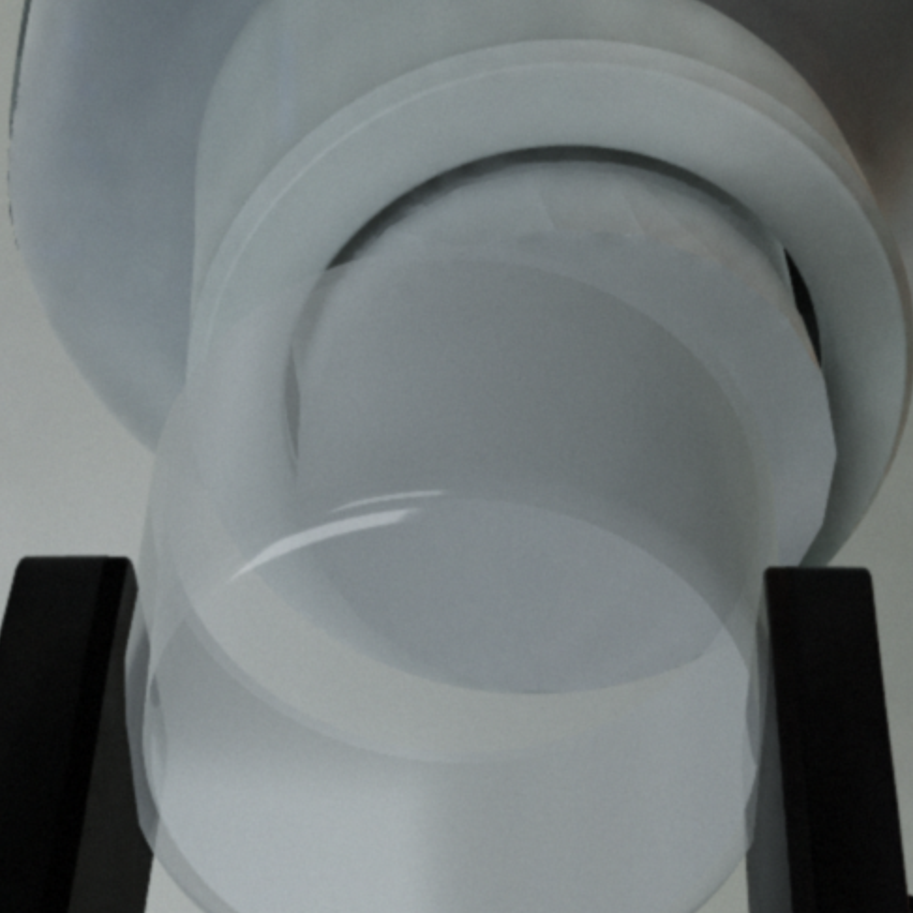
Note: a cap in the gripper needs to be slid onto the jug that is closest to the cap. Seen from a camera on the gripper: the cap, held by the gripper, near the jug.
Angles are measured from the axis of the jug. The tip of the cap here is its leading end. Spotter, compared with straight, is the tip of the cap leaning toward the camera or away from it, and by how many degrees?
Toward the camera, 3°

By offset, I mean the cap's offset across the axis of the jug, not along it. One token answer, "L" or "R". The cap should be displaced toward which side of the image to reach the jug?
R

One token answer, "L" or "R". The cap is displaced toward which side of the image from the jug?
L

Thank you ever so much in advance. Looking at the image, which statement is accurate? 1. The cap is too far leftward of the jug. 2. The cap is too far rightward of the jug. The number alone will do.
1

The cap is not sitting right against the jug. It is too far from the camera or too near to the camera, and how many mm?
Too far from the camera, by 1 mm.

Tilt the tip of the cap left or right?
Left
